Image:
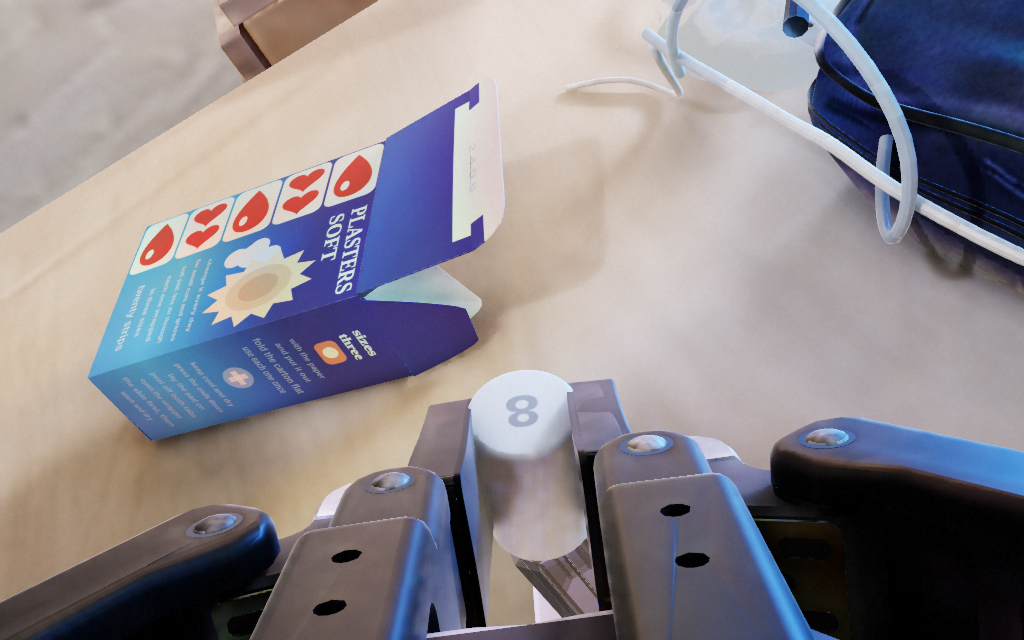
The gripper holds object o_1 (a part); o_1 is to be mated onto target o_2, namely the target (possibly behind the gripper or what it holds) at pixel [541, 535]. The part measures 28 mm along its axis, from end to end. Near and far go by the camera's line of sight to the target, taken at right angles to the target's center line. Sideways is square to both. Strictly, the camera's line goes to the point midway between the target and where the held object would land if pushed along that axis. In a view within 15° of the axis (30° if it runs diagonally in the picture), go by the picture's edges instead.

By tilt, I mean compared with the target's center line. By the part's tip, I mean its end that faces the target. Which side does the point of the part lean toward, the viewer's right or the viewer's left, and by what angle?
The viewer's left, 15.6°
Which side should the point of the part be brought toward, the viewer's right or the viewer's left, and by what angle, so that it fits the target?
The viewer's right, 15.6°
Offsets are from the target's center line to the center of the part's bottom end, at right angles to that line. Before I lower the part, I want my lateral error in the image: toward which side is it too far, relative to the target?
The right.
